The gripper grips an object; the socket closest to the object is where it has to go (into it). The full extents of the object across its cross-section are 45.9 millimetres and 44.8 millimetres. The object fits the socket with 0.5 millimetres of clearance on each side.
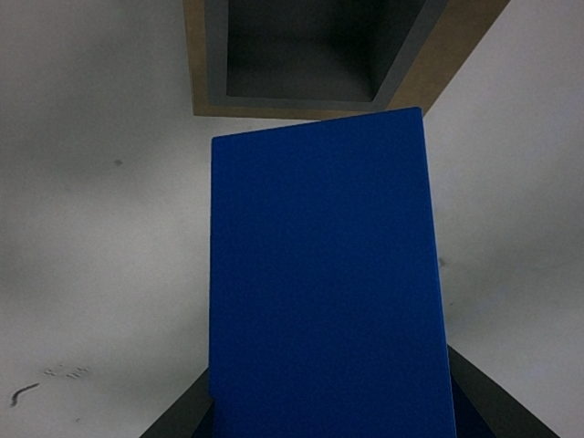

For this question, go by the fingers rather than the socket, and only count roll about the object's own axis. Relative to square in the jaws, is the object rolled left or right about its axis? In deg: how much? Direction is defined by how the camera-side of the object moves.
Left, 10°

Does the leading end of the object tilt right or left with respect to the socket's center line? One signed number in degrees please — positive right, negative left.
1

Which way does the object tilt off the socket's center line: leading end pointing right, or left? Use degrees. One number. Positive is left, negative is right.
-1

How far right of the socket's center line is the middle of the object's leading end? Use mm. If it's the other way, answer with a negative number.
3

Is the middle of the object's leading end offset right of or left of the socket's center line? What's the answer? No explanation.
Right

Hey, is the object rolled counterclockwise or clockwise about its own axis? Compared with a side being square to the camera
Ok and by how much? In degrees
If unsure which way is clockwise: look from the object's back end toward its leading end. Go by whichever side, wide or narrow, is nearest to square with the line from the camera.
Counterclockwise, 10°

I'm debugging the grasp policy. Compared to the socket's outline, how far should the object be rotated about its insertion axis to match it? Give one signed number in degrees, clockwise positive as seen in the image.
23°

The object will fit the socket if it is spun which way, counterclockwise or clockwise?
clockwise

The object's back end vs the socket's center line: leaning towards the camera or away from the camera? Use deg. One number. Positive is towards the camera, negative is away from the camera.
-3
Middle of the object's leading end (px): [331, 160]
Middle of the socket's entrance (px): [313, 52]
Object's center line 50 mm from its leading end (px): [342, 371]
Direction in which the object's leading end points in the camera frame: [-0.03, -0.96, 0.26]
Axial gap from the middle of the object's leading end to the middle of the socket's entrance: 32 mm
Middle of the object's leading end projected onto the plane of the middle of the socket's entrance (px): [324, 52]
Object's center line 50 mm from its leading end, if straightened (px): [345, 371]
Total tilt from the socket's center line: 3°
